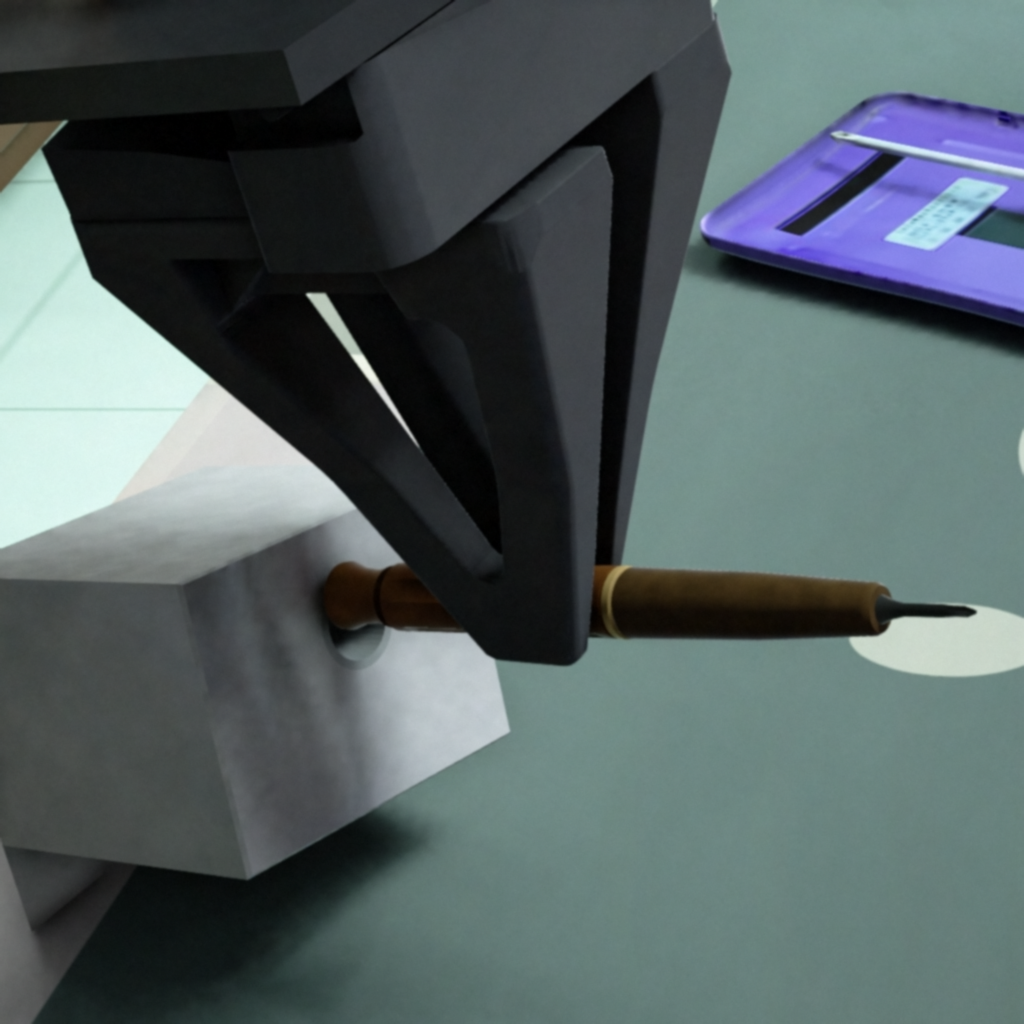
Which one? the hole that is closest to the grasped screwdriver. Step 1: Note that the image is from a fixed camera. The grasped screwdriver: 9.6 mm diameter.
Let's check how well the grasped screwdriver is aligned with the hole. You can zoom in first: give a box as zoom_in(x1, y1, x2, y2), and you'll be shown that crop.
zoom_in(240, 480, 510, 750)
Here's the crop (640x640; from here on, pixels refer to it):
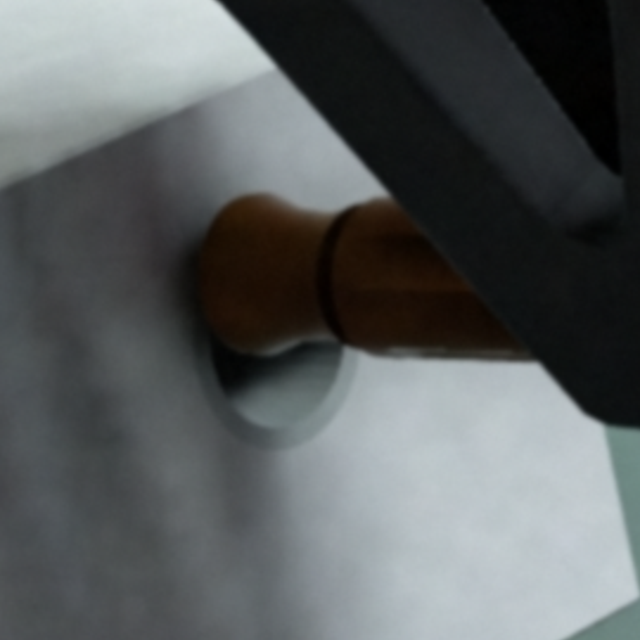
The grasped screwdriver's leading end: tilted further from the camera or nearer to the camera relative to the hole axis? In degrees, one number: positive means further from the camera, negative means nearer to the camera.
-5
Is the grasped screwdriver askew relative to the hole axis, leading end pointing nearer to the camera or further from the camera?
Nearer
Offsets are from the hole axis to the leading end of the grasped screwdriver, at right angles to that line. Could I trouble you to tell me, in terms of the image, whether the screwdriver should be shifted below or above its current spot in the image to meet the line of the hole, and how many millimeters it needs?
Below, 3 mm
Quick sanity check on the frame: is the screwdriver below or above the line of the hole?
Above
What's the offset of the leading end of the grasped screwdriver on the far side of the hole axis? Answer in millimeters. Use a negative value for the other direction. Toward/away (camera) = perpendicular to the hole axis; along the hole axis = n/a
-4
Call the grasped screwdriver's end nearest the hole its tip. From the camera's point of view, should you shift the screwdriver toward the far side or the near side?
The far side
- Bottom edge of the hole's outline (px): [274, 427]
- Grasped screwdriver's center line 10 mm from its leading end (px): [376, 276]
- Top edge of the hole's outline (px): [282, 238]
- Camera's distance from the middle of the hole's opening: 38.4 cm
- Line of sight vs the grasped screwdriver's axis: 49 deg
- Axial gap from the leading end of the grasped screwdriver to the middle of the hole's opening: 1 mm
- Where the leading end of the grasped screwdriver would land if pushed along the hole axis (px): [229, 272]
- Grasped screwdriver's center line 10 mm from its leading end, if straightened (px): [366, 277]
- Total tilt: 5 deg
